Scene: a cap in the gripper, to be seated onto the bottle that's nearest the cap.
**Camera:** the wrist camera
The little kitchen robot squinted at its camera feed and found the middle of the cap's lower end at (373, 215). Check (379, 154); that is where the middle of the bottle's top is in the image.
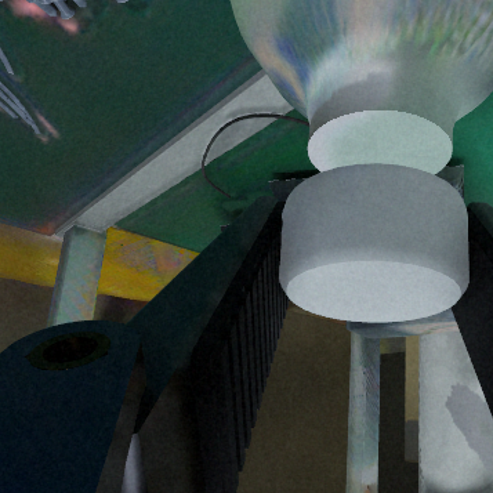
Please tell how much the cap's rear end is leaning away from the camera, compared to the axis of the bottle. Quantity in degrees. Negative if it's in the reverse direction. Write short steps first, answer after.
If it were straight, the cap would be seen about 65° from end-on
It's seen about 61° from end-on
Its rear end leans 65 - 61 = 4° toward the camera, so its leading end points away from the camera
Answer: -4
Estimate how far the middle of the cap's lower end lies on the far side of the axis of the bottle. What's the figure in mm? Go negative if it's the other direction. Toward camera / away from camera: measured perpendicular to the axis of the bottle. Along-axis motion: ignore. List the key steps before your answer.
Leading end at (373, 215), bottle at (379, 154)
Gap along the axis ≈ 14.9 mm
Pushed straight on, it lands at (375, 149)
Its miss has a component of 5.2 px toward the camera
Scale that way ≈ 2.61 px/mm
Offset = 5.2 / 2.61 = 2.0 mm
Answer: -2.0
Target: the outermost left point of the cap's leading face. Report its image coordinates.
(284, 215)
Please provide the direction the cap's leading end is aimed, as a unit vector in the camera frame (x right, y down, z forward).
[0.03, -0.93, 0.36]
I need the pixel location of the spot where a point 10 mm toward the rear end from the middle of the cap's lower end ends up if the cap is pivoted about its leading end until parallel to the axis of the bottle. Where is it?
(372, 263)
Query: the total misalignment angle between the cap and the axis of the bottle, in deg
5
